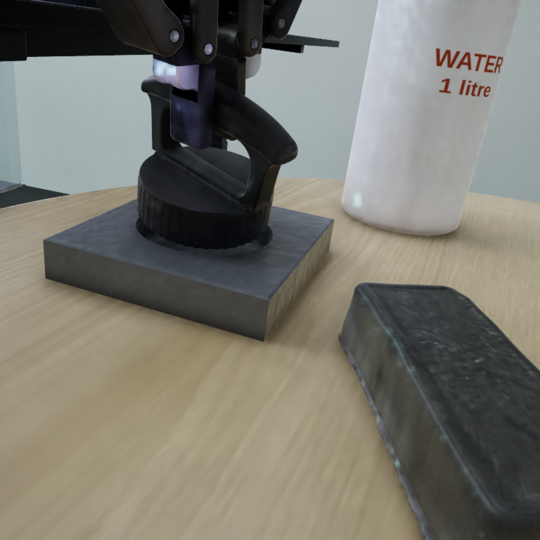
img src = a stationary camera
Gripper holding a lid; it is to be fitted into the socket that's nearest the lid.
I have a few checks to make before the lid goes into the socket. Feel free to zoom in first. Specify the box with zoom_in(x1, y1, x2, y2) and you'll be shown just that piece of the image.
zoom_in(40, 40, 320, 320)
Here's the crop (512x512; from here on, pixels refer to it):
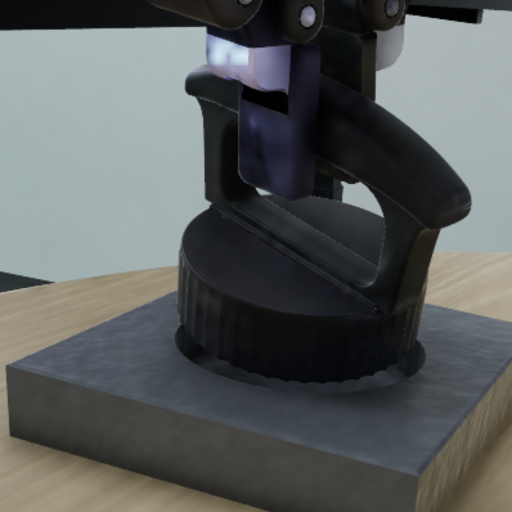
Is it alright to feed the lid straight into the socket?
No. Swing the lid's top 13° to the far side, pivoting on its bottom. Move the lid 0.1 cm right. Then guide it straight in.
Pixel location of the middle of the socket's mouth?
[302, 342]
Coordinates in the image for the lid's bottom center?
[299, 313]
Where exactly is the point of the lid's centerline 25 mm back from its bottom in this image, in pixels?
[307, 236]
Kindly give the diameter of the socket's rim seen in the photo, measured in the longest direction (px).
251
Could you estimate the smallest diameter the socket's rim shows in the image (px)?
88
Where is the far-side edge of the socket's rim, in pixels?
[305, 303]
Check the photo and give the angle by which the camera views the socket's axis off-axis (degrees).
69
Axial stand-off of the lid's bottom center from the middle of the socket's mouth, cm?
0.9 cm
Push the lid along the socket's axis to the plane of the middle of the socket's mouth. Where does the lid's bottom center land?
[297, 343]
